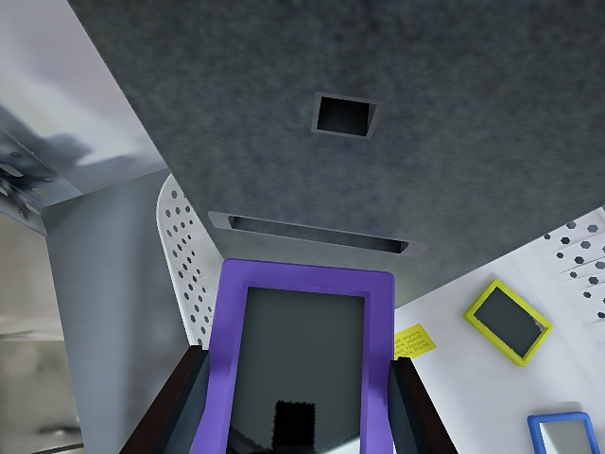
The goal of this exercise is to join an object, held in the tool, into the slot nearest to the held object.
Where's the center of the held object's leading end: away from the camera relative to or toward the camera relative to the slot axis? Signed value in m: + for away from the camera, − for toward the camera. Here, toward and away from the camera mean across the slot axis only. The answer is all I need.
0.0085
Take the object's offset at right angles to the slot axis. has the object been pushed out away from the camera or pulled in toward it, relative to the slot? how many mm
pushed out away from the camera, 8.5 mm
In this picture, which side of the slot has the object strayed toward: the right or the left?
It has strayed toward the left.
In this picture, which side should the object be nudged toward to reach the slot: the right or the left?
It should be nudged toward the right.
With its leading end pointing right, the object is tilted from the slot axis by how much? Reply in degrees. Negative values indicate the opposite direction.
-3
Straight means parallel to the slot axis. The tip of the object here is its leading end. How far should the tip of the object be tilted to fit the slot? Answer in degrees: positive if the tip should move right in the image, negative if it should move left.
+3°
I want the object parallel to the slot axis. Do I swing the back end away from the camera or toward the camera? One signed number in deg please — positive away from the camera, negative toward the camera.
-1
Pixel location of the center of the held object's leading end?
[308, 266]
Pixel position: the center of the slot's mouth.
[317, 235]
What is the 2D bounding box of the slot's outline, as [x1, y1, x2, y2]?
[226, 214, 411, 253]
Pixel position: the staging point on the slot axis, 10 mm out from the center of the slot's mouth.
[313, 258]
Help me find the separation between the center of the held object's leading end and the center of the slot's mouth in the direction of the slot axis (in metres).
0.0116
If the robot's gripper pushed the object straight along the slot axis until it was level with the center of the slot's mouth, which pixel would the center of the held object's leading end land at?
[312, 241]
